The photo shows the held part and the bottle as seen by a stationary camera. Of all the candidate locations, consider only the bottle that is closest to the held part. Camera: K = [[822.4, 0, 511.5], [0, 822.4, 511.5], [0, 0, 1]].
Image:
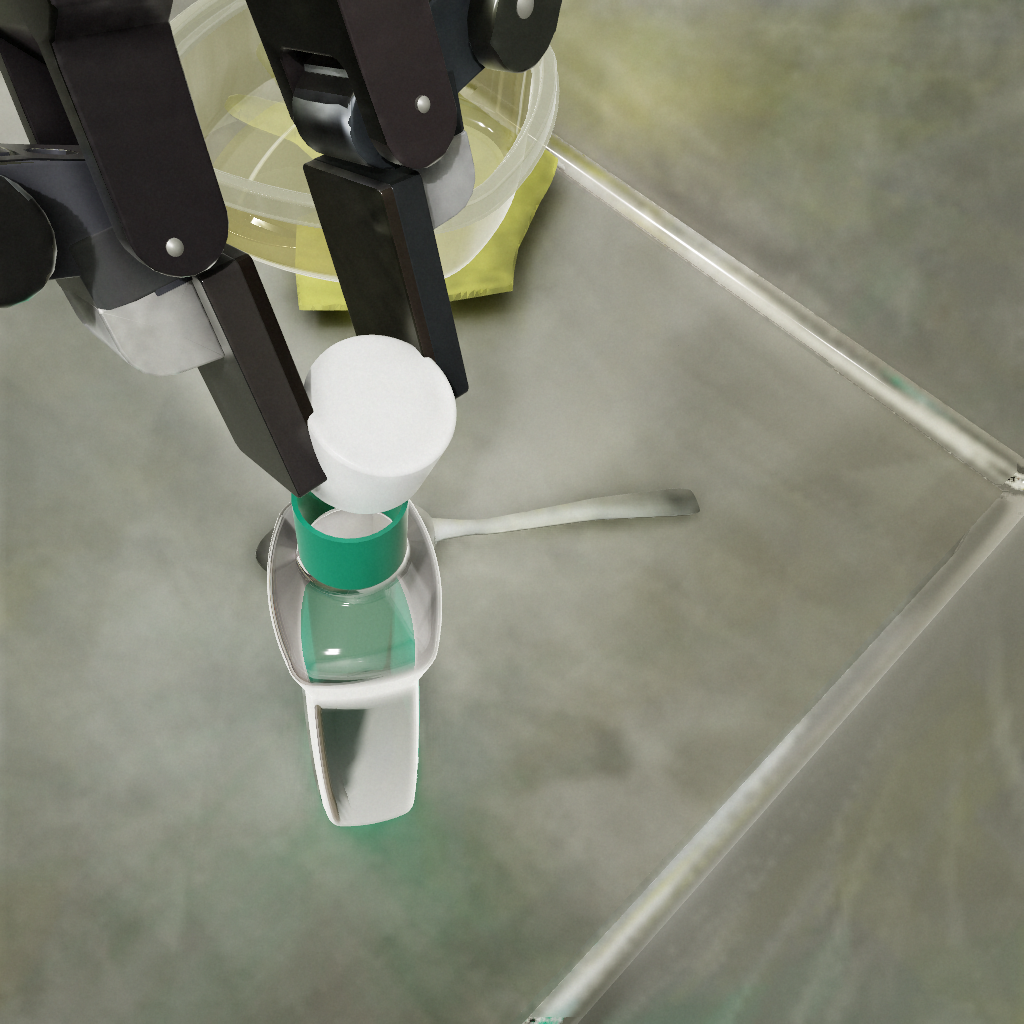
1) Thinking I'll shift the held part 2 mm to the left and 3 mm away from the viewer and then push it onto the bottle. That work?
No. That move goes the wrong way. Swing the held part's tail end 10° to the left and 18° away from the viewer, pivoting on its lower end. Shift the held part 2 mm to the left and 3 mm toward the viewer. Then slide it straight on.
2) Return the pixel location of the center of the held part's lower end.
(361, 448)
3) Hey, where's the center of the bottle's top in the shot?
(350, 494)
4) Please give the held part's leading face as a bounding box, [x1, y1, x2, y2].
[289, 384, 428, 514]
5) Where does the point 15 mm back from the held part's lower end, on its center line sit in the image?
(379, 410)
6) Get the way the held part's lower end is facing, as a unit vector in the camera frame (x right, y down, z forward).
[-0.34, 0.31, 0.89]
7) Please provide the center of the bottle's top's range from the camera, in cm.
14.6 cm
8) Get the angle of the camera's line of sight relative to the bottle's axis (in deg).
37°
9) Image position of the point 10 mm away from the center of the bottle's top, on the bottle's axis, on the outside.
(348, 458)
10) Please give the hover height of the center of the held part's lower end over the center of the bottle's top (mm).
9 mm
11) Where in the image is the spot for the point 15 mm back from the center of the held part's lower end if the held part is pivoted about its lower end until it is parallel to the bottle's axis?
(359, 384)
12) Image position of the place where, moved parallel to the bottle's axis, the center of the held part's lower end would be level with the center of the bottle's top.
(362, 482)
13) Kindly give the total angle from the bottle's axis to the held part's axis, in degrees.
21°
